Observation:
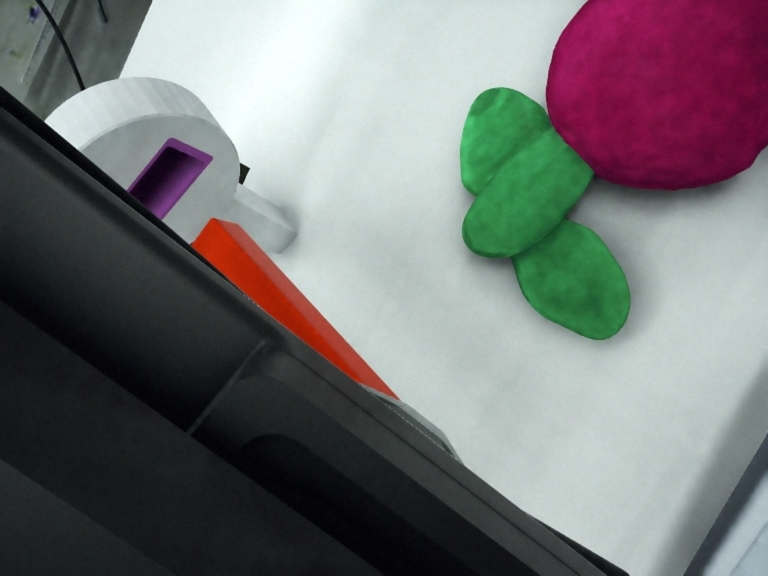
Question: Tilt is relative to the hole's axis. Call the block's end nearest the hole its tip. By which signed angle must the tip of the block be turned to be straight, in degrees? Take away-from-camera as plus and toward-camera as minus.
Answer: +2°
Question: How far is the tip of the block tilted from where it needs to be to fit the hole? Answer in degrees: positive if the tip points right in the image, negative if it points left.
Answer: -7°
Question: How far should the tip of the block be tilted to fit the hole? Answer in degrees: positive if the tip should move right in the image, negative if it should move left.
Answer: +7°
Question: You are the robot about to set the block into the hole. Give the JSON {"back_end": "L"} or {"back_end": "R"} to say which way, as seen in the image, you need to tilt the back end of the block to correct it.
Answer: {"back_end": "L"}
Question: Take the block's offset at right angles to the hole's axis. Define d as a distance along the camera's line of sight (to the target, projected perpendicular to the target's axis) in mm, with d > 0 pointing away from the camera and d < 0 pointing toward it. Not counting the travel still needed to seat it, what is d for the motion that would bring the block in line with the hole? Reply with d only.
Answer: 3.7
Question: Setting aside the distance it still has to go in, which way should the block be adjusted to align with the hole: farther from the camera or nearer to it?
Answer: Farther
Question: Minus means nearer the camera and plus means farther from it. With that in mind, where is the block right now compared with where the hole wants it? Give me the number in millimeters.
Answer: -3.7 mm
